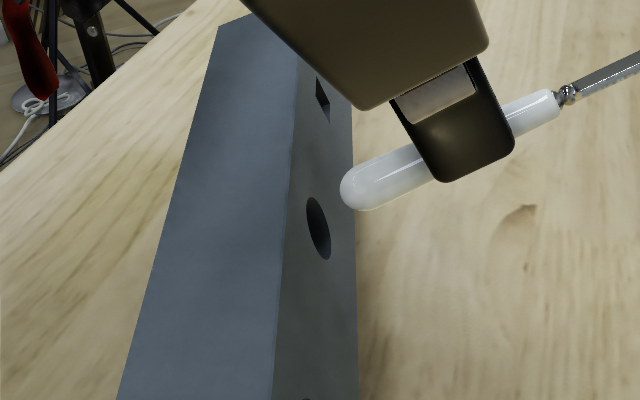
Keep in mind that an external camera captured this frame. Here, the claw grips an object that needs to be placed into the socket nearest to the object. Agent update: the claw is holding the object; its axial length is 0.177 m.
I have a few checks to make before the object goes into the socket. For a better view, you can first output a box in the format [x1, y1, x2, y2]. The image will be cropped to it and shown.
[280, 120, 480, 320]
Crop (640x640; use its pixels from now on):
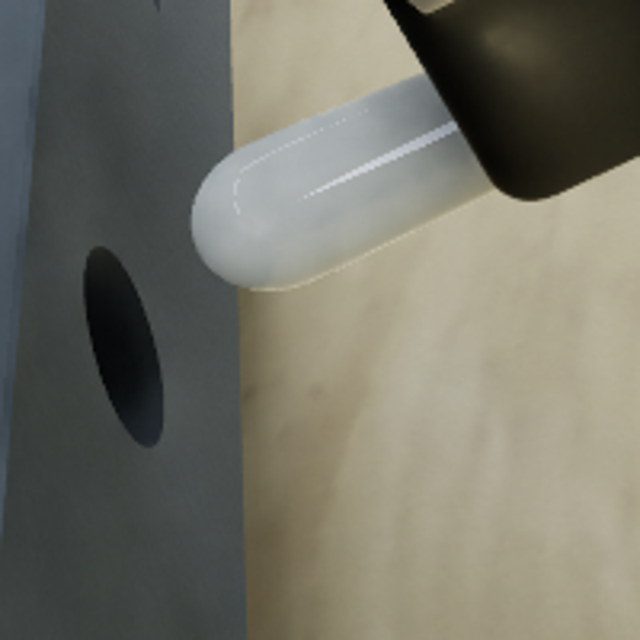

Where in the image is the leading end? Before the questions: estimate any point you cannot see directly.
(198, 248)

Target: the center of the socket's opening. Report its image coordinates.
(125, 346)

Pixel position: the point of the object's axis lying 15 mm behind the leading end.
(353, 177)

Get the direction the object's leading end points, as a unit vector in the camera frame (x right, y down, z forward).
[-0.87, 0.40, 0.28]

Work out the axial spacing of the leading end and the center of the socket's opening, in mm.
8.9

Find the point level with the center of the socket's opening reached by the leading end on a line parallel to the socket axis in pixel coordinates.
(104, 276)

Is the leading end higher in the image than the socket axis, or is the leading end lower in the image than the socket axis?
Higher

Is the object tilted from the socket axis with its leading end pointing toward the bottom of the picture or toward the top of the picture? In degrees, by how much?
8° down

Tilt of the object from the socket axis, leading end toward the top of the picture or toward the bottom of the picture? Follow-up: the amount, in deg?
8° down

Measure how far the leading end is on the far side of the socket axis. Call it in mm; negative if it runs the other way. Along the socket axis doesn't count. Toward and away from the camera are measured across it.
-0.1

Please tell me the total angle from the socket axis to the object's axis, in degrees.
8
